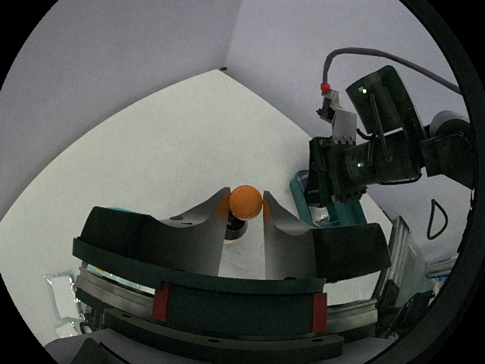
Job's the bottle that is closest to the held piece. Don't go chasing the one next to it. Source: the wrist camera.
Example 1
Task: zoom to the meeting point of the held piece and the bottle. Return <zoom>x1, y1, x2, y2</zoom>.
<zoom>190, 160, 290, 260</zoom>
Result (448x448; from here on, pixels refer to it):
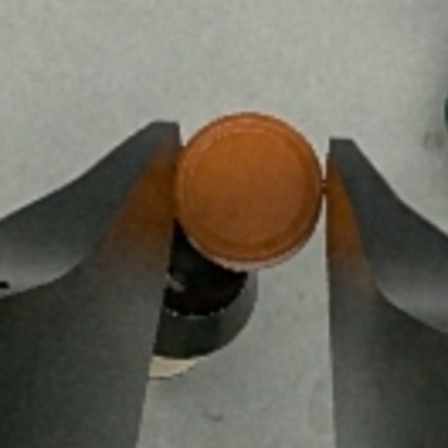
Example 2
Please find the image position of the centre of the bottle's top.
(206, 243)
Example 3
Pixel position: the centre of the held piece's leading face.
(249, 199)
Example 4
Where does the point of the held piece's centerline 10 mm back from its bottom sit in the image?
(248, 191)
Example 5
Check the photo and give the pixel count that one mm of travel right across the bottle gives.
4.2
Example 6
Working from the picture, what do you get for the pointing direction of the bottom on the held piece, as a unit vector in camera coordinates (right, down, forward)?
[0.05, 0.27, 0.96]
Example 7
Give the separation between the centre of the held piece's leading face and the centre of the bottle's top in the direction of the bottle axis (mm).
29.0 mm
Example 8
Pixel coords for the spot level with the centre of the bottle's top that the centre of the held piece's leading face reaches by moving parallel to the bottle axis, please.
(217, 239)
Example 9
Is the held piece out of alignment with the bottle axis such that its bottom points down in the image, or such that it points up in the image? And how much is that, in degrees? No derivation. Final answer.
up, 11°
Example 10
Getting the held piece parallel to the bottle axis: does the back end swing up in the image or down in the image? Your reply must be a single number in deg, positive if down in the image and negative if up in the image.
-11
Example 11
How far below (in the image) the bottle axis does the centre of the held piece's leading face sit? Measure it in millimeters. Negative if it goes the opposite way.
-1.0
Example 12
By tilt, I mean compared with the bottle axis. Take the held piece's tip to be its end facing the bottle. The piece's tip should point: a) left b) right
a
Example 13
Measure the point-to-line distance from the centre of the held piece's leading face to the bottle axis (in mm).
2.9 mm
